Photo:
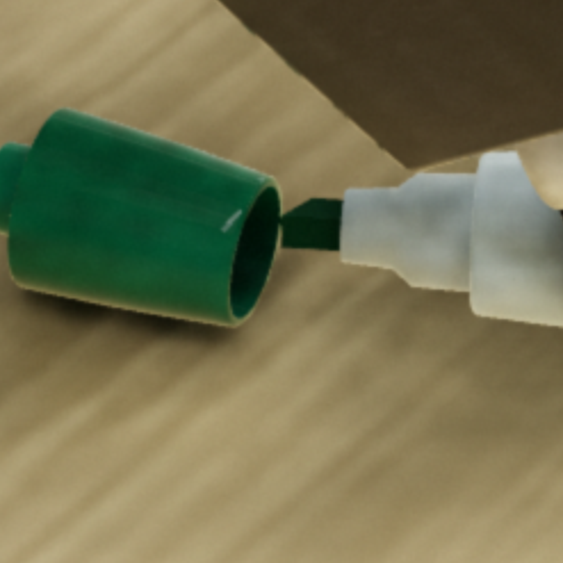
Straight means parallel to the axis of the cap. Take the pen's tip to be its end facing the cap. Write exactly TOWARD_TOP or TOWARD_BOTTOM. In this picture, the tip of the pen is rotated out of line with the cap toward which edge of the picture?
TOWARD_BOTTOM

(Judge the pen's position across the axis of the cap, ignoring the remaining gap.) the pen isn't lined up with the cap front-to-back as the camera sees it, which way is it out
forward, toward the camera

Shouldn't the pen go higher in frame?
No

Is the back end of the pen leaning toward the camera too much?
No

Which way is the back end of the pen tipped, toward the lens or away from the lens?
Away from the lens
